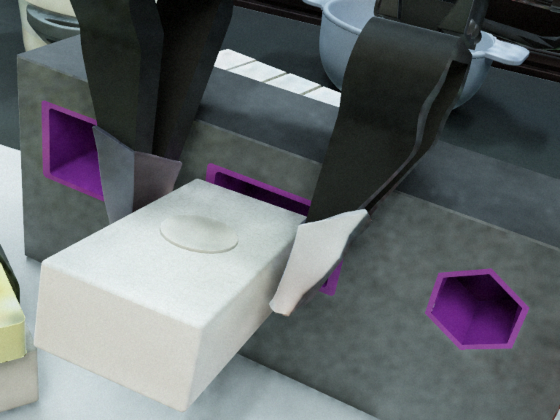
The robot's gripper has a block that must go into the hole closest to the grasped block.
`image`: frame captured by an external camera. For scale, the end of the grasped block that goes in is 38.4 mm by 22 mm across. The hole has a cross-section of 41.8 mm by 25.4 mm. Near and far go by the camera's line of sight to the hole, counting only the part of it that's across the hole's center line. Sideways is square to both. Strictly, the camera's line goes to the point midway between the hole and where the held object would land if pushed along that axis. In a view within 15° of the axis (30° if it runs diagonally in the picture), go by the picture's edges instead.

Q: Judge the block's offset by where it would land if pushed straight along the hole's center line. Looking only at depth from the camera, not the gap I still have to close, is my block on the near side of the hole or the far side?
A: It's on the far side.

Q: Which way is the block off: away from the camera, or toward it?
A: away

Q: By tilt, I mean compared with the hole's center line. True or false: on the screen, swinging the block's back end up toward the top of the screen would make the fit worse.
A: True

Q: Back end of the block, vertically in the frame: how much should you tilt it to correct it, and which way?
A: 2°, down

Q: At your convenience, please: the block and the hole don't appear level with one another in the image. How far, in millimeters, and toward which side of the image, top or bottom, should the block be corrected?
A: Toward the bottom, 4.9 mm

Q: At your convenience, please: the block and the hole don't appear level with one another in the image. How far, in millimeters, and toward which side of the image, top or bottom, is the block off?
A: Toward the top, 4.9 mm

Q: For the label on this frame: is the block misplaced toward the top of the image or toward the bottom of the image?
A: Top

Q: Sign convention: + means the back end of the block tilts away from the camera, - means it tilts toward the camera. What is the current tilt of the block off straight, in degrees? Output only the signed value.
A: -10

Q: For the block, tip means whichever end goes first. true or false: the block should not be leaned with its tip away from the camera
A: true
